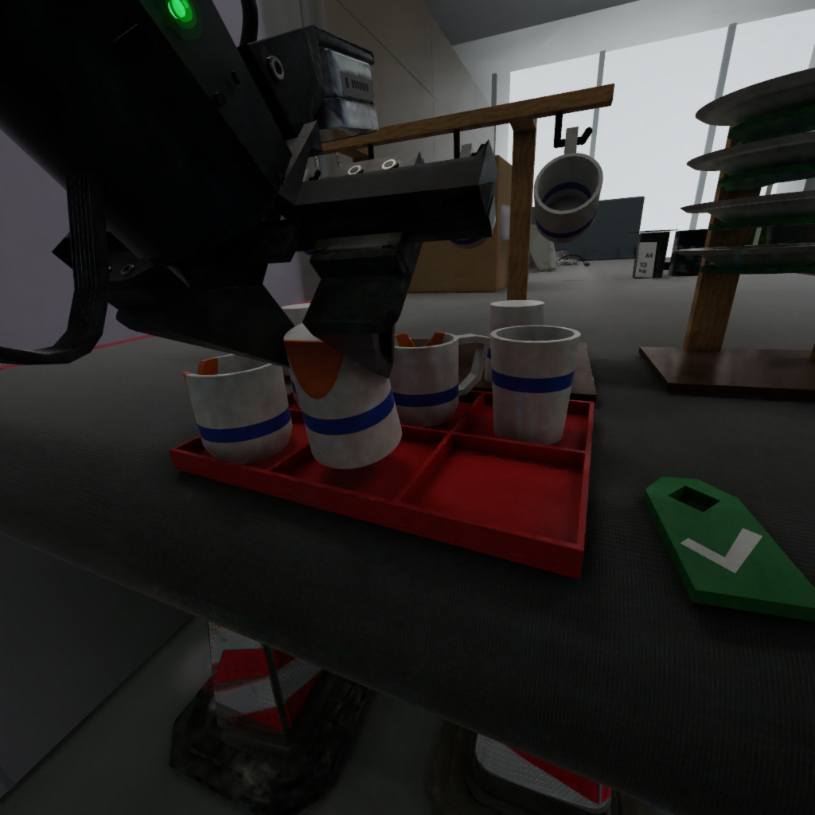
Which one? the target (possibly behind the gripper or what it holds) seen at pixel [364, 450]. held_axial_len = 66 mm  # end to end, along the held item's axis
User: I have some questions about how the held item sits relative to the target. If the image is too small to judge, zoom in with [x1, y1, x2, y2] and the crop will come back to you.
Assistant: [180, 300, 520, 640]
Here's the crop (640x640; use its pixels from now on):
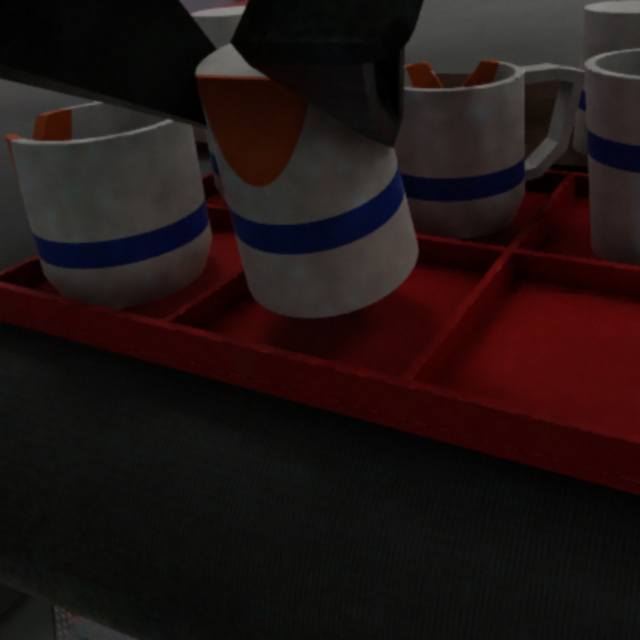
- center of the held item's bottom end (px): x=333, y=260
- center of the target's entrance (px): x=348, y=283
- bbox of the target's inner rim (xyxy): [167, 222, 505, 377]
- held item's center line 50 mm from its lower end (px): x=295, y=111
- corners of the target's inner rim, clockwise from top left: x=167, y=322, x=314, y=222, x=505, y=250, x=400, y=377
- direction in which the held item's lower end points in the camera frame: [0.13, 0.84, 0.53]
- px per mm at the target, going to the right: 3.3
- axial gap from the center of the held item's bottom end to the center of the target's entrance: 9.1 mm
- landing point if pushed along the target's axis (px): x=336, y=287
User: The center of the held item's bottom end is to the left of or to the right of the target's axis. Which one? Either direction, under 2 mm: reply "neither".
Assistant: left
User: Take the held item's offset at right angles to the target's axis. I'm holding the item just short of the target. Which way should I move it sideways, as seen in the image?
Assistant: Right.
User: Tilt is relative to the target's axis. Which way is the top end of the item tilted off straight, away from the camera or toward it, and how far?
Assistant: Toward the camera, 10 degrees
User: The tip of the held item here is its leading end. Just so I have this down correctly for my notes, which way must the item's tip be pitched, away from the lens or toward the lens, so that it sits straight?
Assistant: Toward
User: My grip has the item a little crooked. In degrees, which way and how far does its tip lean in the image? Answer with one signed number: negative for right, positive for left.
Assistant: -6°
